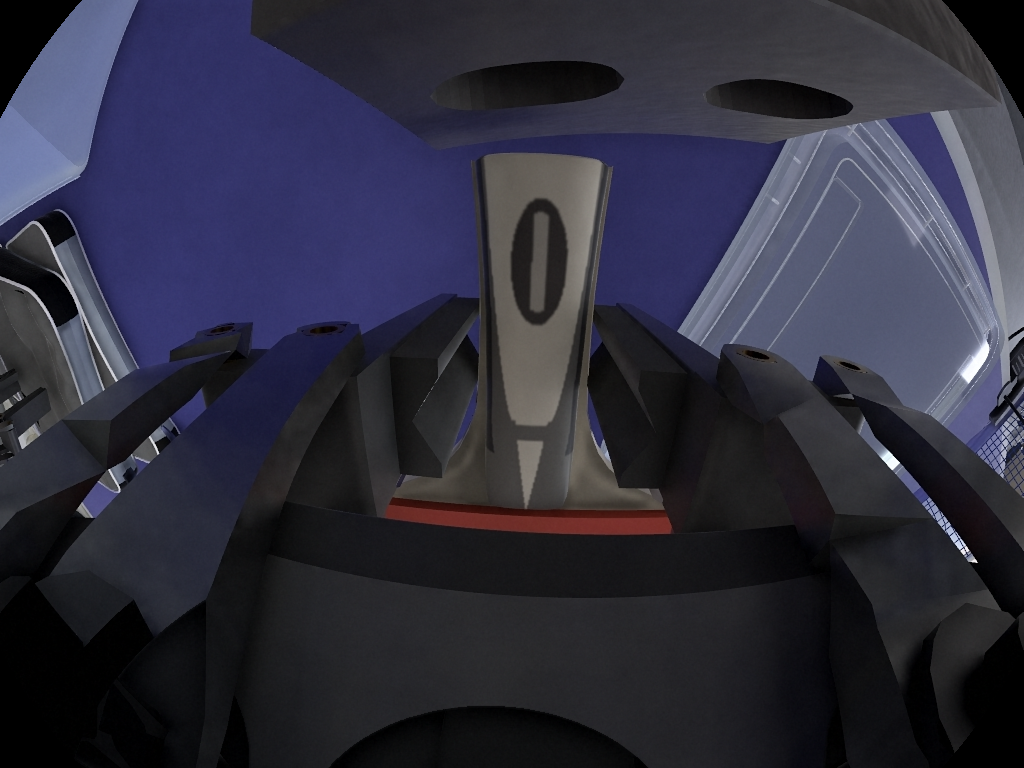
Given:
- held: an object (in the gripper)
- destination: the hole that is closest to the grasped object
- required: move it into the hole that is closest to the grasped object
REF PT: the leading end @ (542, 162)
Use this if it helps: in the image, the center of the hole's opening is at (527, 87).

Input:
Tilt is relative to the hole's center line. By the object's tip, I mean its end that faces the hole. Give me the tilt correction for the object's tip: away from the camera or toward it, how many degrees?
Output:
Toward the camera, 2°
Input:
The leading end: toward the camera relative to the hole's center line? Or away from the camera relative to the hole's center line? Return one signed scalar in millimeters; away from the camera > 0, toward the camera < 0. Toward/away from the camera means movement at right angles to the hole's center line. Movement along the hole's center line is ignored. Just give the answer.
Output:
19.8
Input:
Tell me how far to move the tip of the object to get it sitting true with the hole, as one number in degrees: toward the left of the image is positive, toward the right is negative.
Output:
8°
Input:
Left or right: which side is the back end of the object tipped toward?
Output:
Left
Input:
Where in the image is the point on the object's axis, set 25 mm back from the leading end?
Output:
(538, 257)
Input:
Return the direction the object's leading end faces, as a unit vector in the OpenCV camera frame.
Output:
[0.03, -0.93, -0.36]
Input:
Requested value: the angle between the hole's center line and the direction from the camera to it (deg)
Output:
70
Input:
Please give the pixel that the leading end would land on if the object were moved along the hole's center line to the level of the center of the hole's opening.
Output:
(536, 111)
